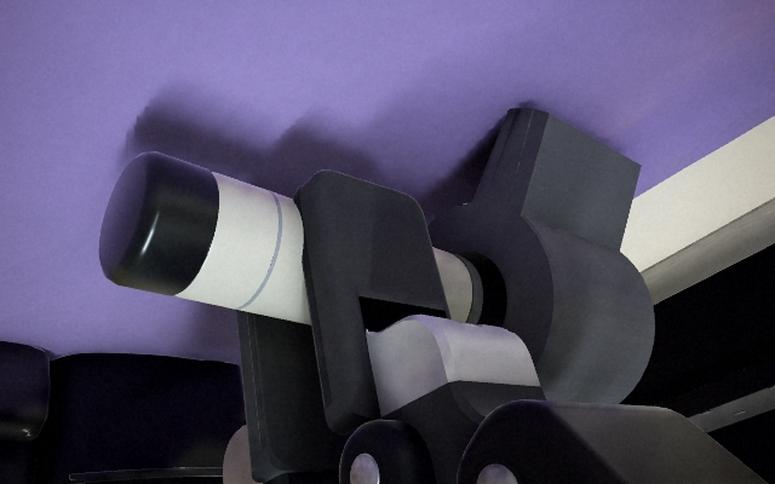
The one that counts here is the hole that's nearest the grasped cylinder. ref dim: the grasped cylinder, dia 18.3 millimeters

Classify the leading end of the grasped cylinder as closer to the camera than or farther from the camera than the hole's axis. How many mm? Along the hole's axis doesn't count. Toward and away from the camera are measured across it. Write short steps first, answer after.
Leading end at (447, 303), hole at (462, 304)
Gap along the axis ≈ 1.3 mm
Pushed straight in, it lands at (452, 304)
Its miss has a component of 10.7 px farther from the camera
Scale that way ≈ 4.03 px/mm
Offset = 10.7 / 4.03 = 2.7 mm
Answer: farther, 2.7 mm
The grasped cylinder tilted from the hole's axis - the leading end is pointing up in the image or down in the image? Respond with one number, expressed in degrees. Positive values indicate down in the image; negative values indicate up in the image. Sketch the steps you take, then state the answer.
Leading end at (447, 303)
50 mm back along its center line: (195, 233)
If it were straight, that would be at (198, 253)
The difference has a component of 18.8 px up in the image
At about 7.3 px/mm, that's 18.8 / 7.3 = 2.6 mm
Its back end leans asin(2.6 / 50) = 3° that way, so its leading end points down in the image
Answer: 3
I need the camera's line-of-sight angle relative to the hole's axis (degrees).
42 deg
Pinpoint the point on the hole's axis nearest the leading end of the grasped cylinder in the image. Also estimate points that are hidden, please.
(458, 304)
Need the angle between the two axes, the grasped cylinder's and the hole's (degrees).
4 deg
